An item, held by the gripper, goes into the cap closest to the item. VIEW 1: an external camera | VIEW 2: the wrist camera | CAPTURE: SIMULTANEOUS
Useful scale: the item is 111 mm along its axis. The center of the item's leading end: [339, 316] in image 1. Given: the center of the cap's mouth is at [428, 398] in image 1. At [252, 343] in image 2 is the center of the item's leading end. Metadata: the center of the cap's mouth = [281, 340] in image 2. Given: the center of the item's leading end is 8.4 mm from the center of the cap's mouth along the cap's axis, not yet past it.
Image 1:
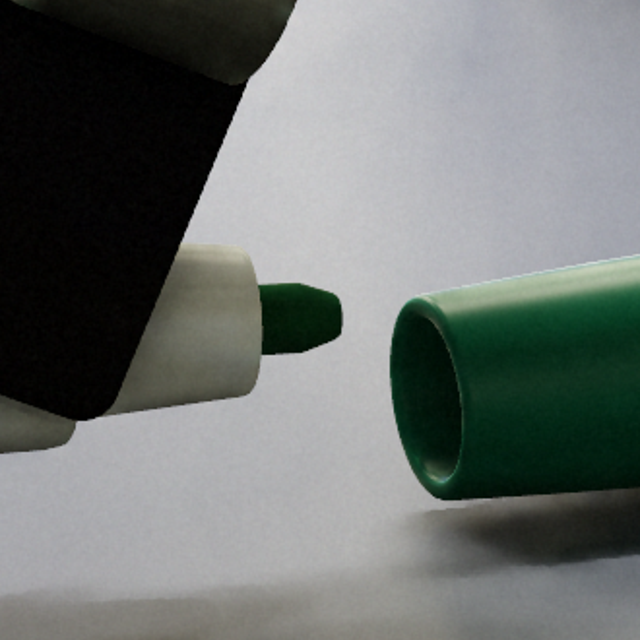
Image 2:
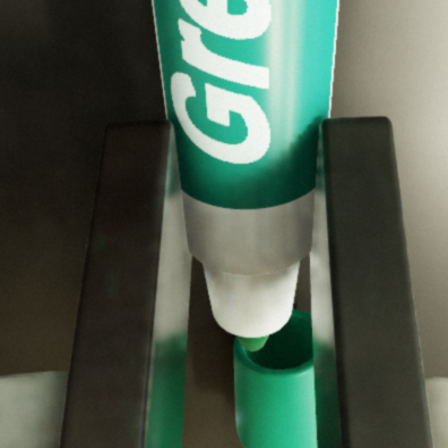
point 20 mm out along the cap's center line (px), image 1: [177, 435]
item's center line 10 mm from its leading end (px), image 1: [206, 322]
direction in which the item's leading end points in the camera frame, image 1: [0.96, -0.06, 0.28]
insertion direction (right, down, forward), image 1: [0.93, -0.15, 0.35]
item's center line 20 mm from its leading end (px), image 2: [250, 237]
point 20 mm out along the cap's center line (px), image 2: [269, 242]
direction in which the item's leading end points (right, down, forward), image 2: [0.08, 0.75, 0.66]
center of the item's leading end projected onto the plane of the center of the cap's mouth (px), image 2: [259, 382]
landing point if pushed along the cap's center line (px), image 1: [444, 301]
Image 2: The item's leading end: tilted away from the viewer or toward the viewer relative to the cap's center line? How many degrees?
4° away
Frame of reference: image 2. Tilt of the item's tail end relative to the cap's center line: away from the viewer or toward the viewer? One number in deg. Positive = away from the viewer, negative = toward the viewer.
-4
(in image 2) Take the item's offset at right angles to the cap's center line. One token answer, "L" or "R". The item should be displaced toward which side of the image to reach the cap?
R
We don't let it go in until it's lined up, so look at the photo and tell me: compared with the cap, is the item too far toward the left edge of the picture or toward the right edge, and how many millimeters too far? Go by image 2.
Toward the left edge, 4.5 mm
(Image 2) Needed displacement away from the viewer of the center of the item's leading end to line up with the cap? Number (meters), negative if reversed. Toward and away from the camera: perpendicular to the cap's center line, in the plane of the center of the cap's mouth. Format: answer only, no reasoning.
+0.0084
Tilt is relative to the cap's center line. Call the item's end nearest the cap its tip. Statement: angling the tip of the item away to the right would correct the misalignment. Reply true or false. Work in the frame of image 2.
true
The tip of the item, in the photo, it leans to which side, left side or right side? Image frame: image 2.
left
